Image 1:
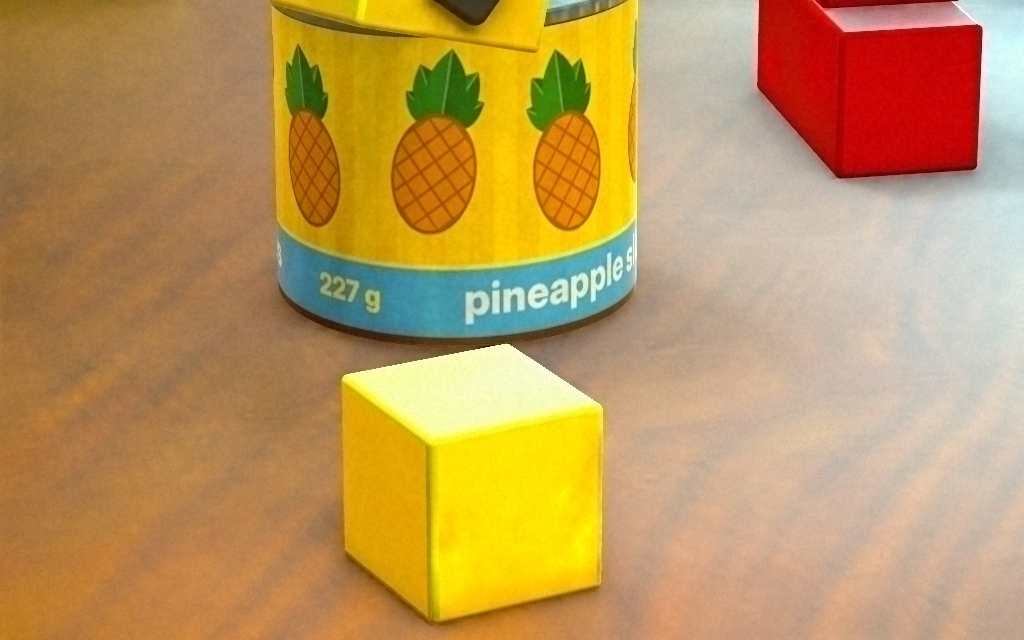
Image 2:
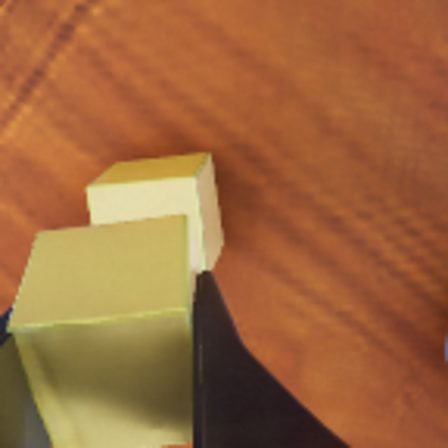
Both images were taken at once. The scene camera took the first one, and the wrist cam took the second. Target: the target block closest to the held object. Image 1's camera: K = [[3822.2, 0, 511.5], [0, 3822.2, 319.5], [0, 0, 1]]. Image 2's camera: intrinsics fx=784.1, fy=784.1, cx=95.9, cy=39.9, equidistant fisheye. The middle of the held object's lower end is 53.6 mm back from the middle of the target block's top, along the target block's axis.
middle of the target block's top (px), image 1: [470, 389]
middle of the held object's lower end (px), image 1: [402, 28]
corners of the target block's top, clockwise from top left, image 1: [337, 374], [508, 340], [606, 404], [429, 441]
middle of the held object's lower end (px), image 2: [127, 286]
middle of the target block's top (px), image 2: [146, 234]
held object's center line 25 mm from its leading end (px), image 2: [118, 374]
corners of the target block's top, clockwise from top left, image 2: [83, 186], [195, 175], [210, 281], [101, 288]
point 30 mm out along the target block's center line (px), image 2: [118, 275]
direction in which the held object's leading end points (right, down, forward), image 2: [0.10, -0.32, 0.94]
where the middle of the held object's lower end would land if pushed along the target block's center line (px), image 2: [177, 209]
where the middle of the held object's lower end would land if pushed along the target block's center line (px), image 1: [405, 376]
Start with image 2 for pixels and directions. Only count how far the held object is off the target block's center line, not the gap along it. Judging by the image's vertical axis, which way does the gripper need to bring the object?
Down
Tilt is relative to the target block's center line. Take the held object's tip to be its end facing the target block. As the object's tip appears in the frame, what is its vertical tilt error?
Tip tilted up
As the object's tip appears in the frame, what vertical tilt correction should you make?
Tip tilted down
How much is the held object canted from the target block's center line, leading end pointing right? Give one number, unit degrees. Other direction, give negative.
-10
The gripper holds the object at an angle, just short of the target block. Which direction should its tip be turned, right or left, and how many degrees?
Right, 10 degrees
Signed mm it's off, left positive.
-8.0 mm
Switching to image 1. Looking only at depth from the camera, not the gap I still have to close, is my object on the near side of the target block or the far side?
It's on the far side.
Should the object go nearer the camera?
Yes
